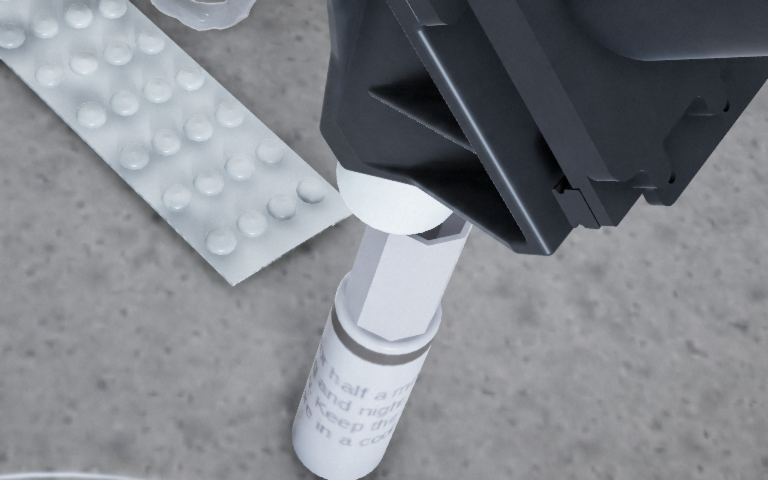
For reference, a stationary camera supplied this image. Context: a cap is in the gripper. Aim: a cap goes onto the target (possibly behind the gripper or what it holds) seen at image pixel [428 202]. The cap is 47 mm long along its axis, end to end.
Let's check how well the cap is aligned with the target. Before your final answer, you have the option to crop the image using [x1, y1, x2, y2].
[240, 110, 560, 430]
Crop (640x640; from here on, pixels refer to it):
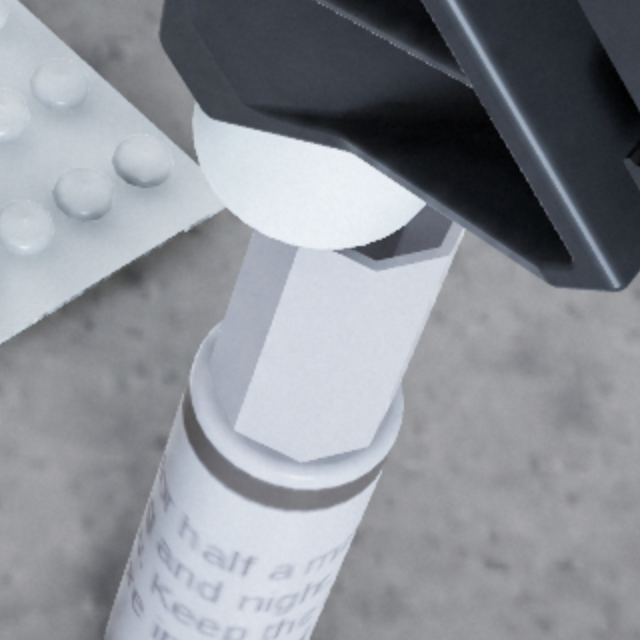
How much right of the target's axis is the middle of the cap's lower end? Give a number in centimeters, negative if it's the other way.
-0.82
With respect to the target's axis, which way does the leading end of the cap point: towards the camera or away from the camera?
Away
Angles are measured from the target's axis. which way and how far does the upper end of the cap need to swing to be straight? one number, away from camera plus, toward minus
+6°
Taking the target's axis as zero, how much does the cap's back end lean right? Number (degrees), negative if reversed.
-1
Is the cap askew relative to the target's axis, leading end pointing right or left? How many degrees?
Right, 1°
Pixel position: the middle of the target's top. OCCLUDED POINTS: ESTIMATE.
(376, 185)
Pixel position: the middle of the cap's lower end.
(316, 145)
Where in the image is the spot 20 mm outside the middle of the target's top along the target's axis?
(414, 83)
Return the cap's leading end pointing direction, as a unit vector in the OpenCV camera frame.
[-0.15, 0.49, 0.86]
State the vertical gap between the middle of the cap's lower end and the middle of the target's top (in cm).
0.40 cm
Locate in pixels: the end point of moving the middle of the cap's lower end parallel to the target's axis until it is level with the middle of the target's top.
(309, 165)
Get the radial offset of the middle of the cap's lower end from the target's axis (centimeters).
0.82 cm
